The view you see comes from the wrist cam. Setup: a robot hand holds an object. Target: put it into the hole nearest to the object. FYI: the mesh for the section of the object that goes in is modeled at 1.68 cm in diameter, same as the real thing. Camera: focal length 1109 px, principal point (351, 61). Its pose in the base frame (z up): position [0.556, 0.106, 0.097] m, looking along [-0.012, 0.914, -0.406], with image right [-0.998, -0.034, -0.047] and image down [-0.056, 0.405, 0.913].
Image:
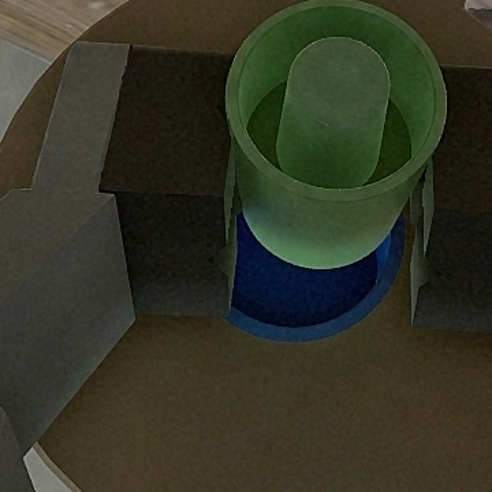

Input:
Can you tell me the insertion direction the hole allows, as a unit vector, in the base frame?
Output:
[0.03, 1.00, 0.00]
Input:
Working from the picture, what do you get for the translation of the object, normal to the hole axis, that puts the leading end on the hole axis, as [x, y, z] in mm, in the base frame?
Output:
[2.2, -0.1, 1.6]
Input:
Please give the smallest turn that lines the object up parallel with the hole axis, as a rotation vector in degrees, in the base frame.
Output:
[-1, 0, 1]
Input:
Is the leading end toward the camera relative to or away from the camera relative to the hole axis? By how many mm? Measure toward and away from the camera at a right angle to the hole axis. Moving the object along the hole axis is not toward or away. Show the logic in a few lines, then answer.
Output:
Leading end at (320, 190), hole at (294, 229)
Gap along the axis ≈ 9.2 mm
Pushed straight in, it lands at (317, 216)
Its miss has a component of 15.7 px away from the camera
Scale that way ≈ 9.31 px/mm
Offset = 15.7 / 9.31 = 1.7 mm
So: Away, 1.7 mm
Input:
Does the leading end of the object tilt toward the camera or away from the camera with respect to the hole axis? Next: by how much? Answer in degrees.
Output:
Toward, 1°
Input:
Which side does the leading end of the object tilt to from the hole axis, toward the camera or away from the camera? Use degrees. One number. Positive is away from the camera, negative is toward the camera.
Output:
-1
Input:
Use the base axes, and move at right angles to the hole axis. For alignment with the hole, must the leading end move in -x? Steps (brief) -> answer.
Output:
Move right ≈ -2.2 mm, along [-1.00, 0.03, 0.04]
Move away from the camera ≈ -1.7 mm, along [-0.04, 0.00, -1.00]
x: -2.2 × -1.0 + -1.7 × -0.04 = 2.3 mm
So: No
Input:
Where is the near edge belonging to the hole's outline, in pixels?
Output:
(284, 327)
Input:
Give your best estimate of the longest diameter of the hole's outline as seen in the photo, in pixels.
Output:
193 px
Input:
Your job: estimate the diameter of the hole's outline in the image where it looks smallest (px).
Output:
187 px
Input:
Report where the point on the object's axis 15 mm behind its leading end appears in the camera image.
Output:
(330, 135)
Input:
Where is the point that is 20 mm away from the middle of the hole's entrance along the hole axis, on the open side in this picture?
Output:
(298, 169)
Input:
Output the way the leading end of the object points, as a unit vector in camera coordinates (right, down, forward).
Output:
[-0.08, 0.42, 0.91]
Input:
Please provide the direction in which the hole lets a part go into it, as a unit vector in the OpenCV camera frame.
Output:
[-0.07, 0.40, 0.91]
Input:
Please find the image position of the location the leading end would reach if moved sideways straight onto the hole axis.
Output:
(296, 204)
